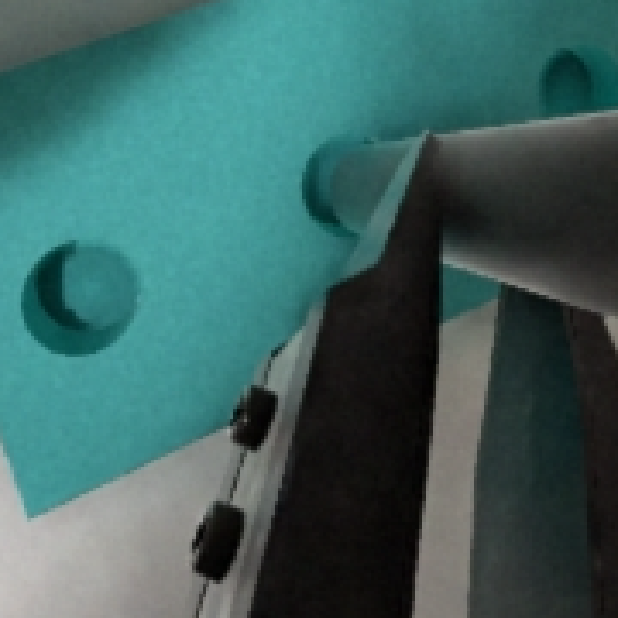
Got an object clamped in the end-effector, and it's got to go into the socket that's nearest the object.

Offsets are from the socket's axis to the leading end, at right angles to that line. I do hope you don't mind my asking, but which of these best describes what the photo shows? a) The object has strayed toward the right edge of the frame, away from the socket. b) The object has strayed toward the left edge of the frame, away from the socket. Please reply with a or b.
a
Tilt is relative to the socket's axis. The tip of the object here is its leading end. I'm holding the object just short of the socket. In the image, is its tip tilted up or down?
Down
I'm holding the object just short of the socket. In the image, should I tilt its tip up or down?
Up
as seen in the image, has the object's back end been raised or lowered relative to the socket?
it's been raised.
